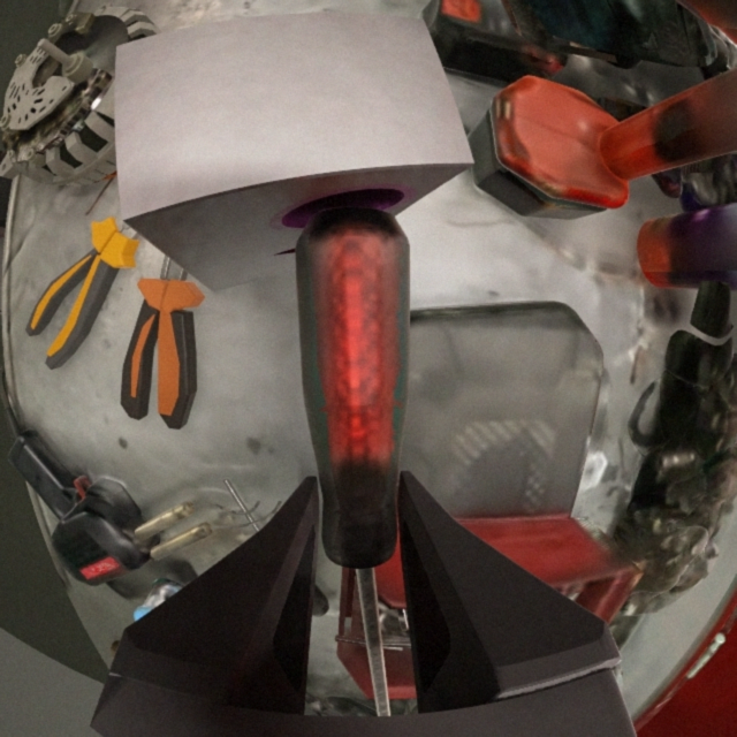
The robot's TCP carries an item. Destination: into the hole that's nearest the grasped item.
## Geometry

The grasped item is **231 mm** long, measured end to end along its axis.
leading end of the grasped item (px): (350,214)
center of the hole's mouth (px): (342,209)
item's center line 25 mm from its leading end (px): (356,306)
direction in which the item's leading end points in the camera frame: [-0.06, -0.99, -0.13]
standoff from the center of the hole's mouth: 2.0 mm
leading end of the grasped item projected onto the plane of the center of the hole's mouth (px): (348,207)
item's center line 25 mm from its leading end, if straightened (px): (371,304)

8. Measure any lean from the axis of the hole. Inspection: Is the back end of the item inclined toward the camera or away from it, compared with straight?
The back end is inclined 4° toward the camera.

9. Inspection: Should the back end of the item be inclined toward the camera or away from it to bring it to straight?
The back end should be inclined 4° away from the camera.

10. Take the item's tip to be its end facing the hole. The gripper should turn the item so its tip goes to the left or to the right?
So the tip goes to the left.

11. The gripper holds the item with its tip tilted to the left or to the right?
The tip is tilted to the right.

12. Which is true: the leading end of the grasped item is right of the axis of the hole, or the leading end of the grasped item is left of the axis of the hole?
right

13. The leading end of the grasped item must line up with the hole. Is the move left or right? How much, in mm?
left, 1.7 mm

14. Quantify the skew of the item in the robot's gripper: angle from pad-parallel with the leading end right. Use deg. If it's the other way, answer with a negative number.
-4
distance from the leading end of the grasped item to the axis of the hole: 1.7 mm
